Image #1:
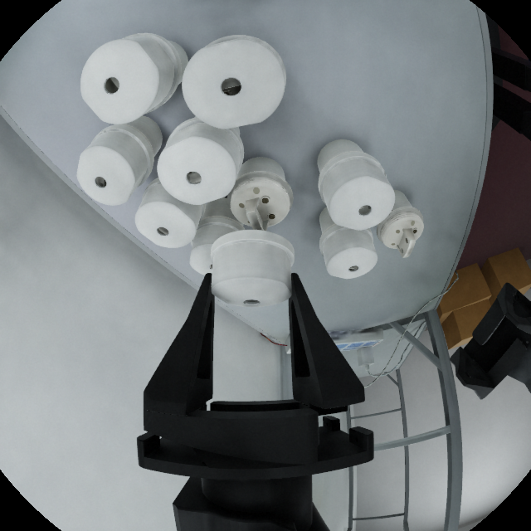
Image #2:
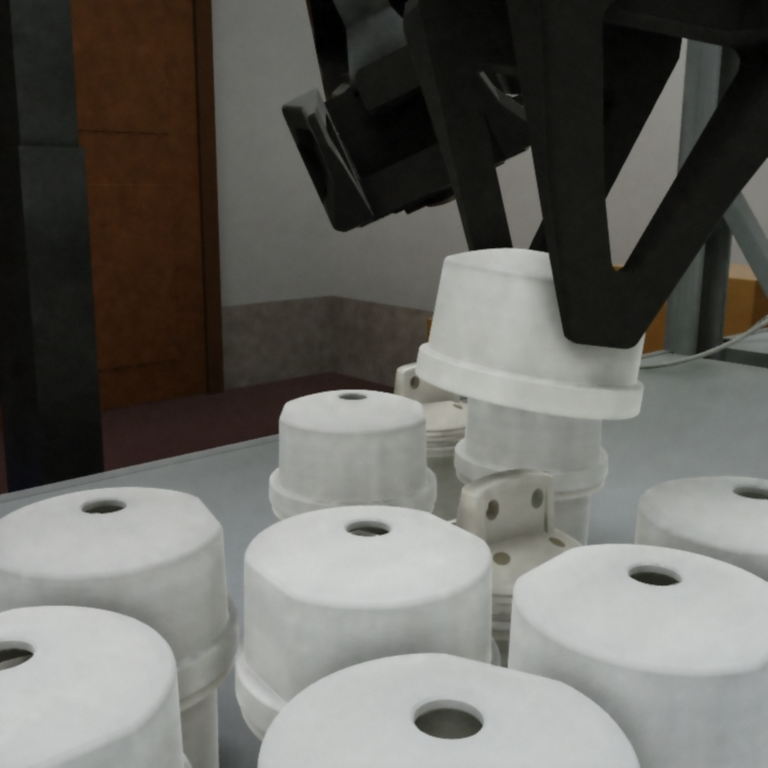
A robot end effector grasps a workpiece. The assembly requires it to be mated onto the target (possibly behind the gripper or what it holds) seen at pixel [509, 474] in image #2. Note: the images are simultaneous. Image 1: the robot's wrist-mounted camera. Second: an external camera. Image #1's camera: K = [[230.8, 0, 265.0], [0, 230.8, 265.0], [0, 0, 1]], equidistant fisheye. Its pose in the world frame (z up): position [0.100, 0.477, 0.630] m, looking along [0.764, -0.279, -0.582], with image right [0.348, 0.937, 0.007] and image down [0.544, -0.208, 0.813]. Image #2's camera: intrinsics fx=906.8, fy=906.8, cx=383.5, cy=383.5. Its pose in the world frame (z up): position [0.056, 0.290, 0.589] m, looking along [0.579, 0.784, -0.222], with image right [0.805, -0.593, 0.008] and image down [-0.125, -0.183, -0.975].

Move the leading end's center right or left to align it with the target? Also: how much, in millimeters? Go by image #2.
left, 3 mm
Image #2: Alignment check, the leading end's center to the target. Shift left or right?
left
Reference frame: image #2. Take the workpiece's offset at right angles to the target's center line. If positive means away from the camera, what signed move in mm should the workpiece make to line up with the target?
+1 mm
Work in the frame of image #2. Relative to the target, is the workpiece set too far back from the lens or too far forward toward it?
Too far forward toward the lens, 1 mm.
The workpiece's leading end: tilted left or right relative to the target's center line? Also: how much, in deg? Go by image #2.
left, 8°
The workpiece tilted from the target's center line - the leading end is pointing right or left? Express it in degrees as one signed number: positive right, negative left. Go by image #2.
-8
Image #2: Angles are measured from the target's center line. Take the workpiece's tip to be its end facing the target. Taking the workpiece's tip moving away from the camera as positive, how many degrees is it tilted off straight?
-4°
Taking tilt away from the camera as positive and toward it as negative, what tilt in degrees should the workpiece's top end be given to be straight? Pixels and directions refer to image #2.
-4°
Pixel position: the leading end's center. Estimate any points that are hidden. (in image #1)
[252, 253]
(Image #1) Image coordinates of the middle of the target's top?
[256, 227]
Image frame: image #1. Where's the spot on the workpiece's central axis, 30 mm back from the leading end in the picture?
[251, 300]
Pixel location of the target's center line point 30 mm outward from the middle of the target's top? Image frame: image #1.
[255, 264]
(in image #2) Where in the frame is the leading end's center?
[525, 390]
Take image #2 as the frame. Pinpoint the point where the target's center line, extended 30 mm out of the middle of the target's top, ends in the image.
[514, 347]
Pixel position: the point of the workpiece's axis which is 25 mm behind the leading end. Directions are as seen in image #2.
[545, 281]
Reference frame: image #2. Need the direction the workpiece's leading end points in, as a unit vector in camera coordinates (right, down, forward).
[-0.15, 0.97, 0.18]
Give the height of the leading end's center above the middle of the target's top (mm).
20 mm
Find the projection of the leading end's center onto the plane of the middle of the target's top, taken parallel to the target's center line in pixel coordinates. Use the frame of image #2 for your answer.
[521, 476]
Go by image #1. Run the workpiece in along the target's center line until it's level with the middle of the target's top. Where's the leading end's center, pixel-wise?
[253, 229]
